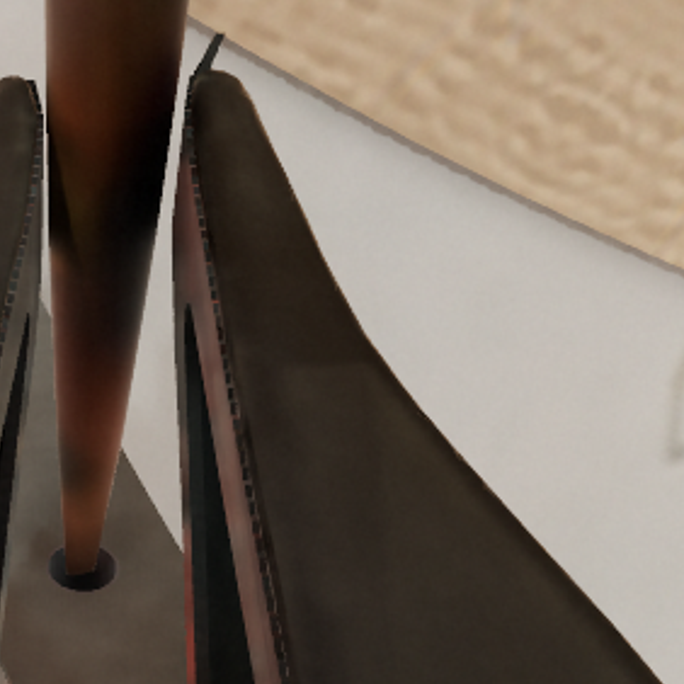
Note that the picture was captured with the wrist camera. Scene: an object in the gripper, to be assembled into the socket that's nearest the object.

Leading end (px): [80, 572]
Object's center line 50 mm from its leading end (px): [97, 347]
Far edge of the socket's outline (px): [84, 543]
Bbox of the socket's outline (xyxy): [48, 543, 116, 591]
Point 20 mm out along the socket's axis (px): [89, 467]
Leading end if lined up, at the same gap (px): [82, 560]
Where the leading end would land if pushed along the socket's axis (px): [80, 579]
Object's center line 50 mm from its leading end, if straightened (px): [100, 278]
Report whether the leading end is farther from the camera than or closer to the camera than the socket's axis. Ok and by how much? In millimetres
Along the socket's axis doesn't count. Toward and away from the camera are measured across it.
Closer, 2.2 mm
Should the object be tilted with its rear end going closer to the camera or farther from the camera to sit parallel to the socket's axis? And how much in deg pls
Farther, 12°
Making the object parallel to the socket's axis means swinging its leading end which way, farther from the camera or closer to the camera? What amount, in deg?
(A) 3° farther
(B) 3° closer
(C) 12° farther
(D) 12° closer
D
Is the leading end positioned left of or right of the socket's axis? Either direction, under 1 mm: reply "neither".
neither
